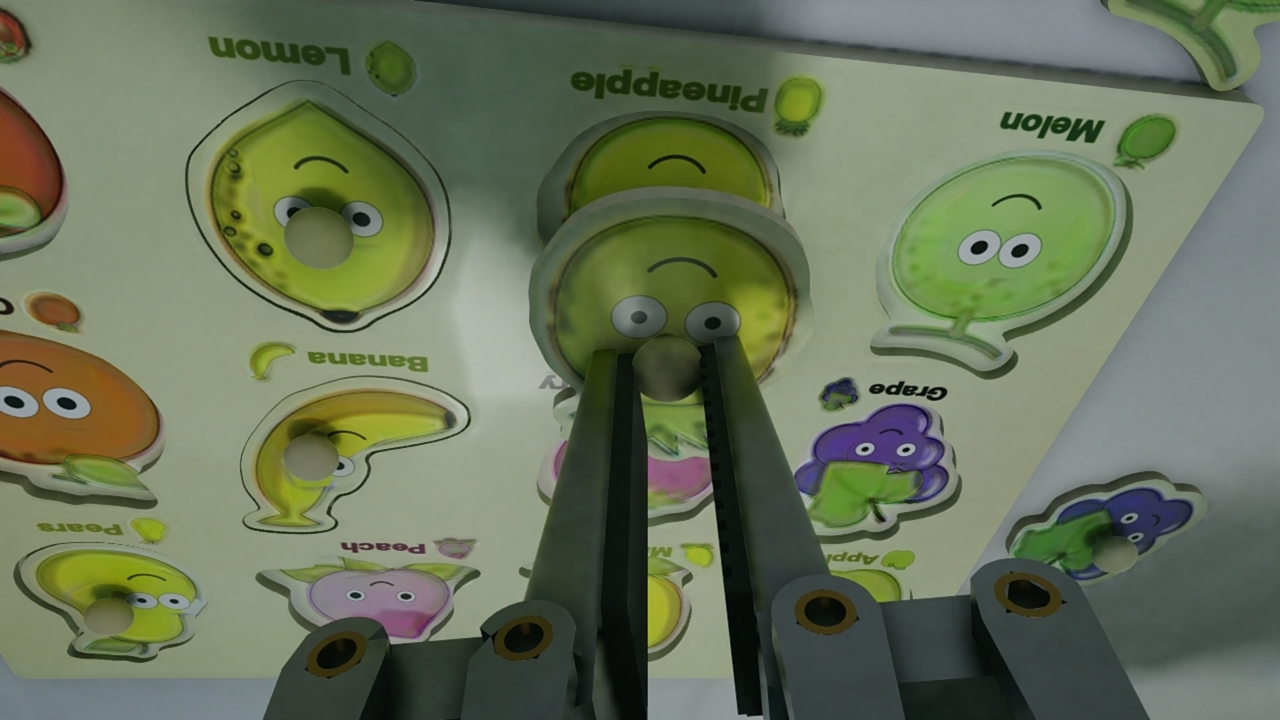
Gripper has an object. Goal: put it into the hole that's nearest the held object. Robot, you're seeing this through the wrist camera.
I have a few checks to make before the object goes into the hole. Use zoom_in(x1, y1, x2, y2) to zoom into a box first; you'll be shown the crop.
zoom_in(380, 0, 1080, 700)
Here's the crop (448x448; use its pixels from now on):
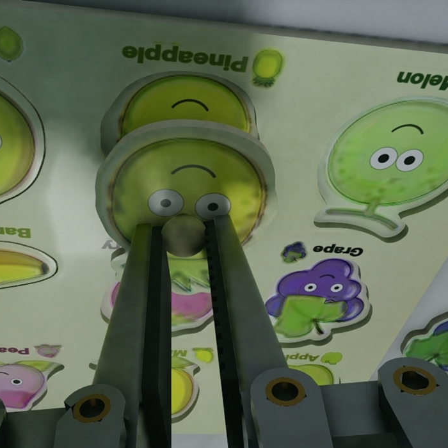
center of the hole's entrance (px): (177, 162)
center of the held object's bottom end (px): (184, 215)
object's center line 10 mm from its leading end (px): (186, 239)
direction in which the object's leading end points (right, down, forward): [-0.01, -0.68, 0.73]
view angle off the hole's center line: 35 degrees
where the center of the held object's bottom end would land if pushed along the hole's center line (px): (177, 156)

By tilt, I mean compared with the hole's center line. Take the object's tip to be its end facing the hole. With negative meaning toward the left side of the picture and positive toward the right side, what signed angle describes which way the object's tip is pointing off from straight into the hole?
+3°

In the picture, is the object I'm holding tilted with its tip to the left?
No

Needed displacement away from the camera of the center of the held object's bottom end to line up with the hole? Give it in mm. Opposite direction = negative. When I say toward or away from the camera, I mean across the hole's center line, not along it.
2
